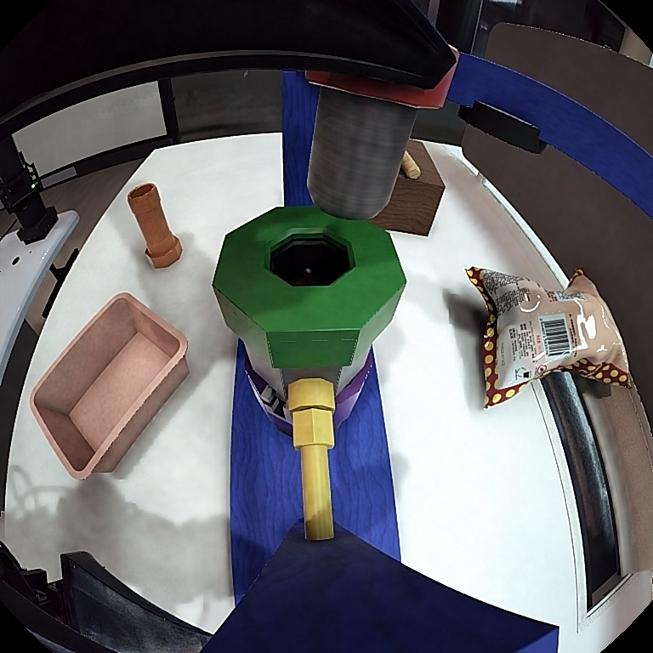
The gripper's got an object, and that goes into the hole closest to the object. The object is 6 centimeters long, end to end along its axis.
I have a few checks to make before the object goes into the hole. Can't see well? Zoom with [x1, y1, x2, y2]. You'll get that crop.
[200, 30, 540, 370]
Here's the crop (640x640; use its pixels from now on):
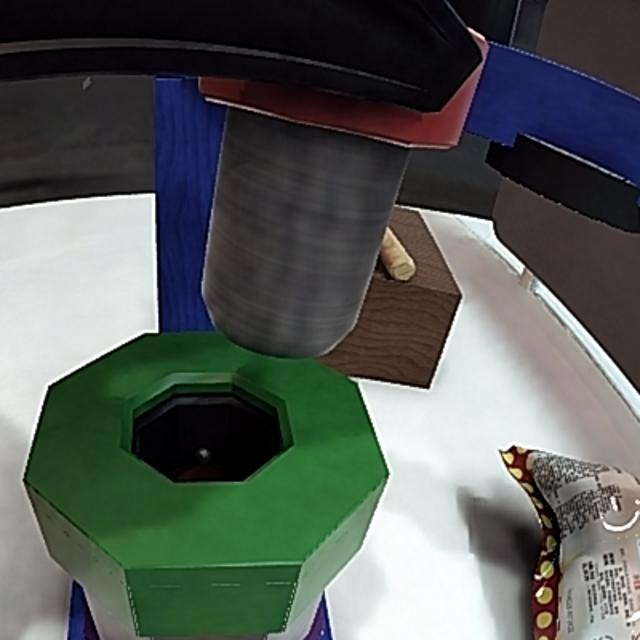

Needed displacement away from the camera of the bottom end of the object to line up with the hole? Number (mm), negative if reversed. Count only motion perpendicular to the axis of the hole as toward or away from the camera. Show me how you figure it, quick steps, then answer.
Leading end at (274, 324), hole at (206, 421)
Gap along the axis ≈ 18.3 mm
Pushed straight in, it lands at (264, 408)
Its miss has a component of 17.4 px farther from the camera
Scale that way ≈ 3.55 px/mm
Offset = 17.4 / 3.55 = 4.9 mm
Answer: -4.9

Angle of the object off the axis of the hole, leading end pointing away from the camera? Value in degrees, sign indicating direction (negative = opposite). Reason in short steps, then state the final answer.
Leading end at (274, 324)
30 mm back along its center line: (314, 150)
If it were straight, that would be at (295, 148)
The difference has a component of 0.9 px farther from the camera
At about 1.58 px/mm, that's 0.9 / 1.58 = 0.6 mm
Its upper end leans asin(0.6 / 30) = 1° that way, so its leading end points closer to the camera
Answer: -1

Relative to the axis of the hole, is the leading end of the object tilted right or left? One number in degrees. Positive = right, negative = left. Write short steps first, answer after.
Leading end at (274, 324)
30 mm back along its center line: (314, 150)
If it were straight, that would be at (295, 148)
The difference has a component of 18.9 px right
At about 7.41 px/mm, that's 18.9 / 7.41 = 2.6 mm
Its upper end leans asin(2.6 / 30) = 5° that way, so its leading end points left
Answer: -5
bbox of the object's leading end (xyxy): [207, 293, 339, 362]
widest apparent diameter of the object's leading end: 135 px
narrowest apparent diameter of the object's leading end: 64 px
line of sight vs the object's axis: 61°
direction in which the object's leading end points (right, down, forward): [-0.15, 0.57, 0.81]
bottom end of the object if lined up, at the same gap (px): (208, 335)
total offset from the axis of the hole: 11.4 mm
